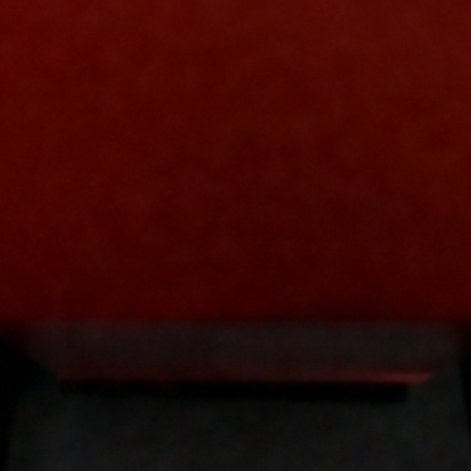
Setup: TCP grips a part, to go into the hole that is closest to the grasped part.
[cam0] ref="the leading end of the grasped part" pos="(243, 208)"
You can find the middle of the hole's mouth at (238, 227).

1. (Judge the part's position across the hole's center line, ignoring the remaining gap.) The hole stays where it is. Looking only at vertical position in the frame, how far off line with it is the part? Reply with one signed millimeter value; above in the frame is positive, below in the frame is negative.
+0.8 mm

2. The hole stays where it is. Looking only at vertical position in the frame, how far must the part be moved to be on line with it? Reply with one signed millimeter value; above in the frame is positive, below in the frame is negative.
-0.8 mm

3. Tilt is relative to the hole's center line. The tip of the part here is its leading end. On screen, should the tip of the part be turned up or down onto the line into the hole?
up

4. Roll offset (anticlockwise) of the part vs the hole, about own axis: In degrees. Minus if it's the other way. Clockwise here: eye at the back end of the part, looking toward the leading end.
1

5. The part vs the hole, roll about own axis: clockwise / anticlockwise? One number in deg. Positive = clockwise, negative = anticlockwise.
-1

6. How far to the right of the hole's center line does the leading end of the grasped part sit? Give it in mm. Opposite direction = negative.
0.6
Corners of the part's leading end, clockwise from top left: (80, 51), (405, 55), (424, 383), (60, 382)
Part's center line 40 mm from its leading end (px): (251, 88)
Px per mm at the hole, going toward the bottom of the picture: 6.3
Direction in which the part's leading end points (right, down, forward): [-0.03, 0.30, 0.95]
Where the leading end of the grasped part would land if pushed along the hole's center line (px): (242, 222)
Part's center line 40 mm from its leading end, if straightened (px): (253, 112)
